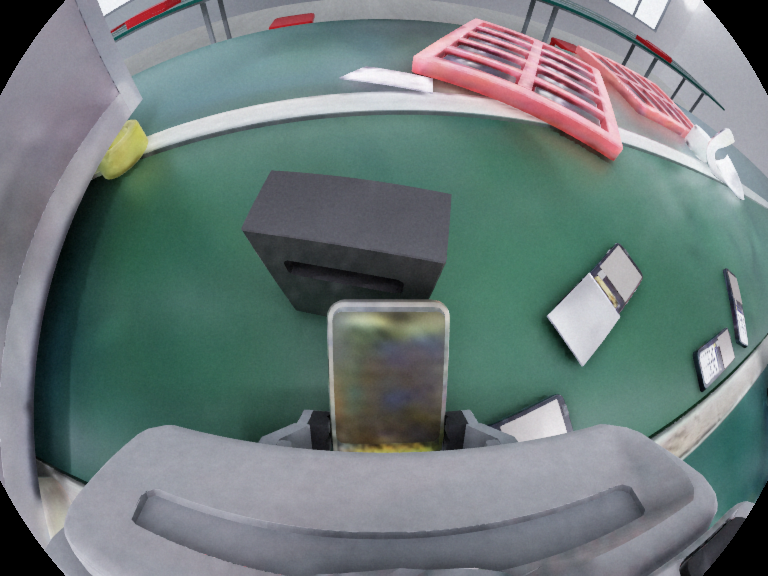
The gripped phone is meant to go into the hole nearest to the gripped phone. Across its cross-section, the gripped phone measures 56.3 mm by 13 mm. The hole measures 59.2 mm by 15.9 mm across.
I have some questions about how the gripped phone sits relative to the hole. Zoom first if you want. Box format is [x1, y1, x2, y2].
[220, 170, 550, 500]
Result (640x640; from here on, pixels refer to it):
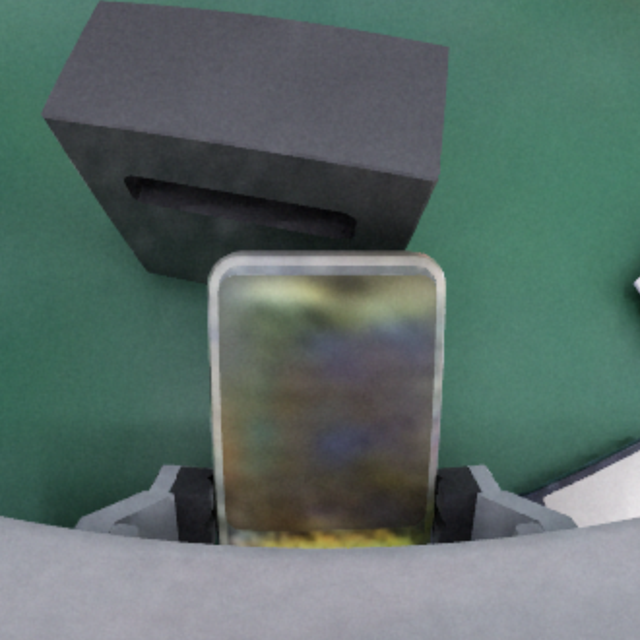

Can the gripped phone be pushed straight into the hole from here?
Not yet. Swing the gripped phone's tail end 13° to the left and 23° nearer to the camera, pivoting on its leading end. Roll it 3° anticlockwise, as seen from its tail end. Move the gripped phone 24 mm to the left and 4 mm further from the camera. Then guide it straight in.

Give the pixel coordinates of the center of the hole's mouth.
(237, 207)

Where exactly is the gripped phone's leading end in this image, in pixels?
(327, 251)

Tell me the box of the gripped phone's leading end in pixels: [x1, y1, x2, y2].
[219, 249, 434, 252]

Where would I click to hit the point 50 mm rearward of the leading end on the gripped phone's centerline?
(325, 449)

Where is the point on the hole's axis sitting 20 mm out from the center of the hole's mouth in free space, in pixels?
(217, 283)

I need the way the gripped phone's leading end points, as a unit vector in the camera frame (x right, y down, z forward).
[0.00, -1.00, -0.01]

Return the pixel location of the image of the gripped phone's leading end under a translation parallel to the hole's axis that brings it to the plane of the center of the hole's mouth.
(332, 223)
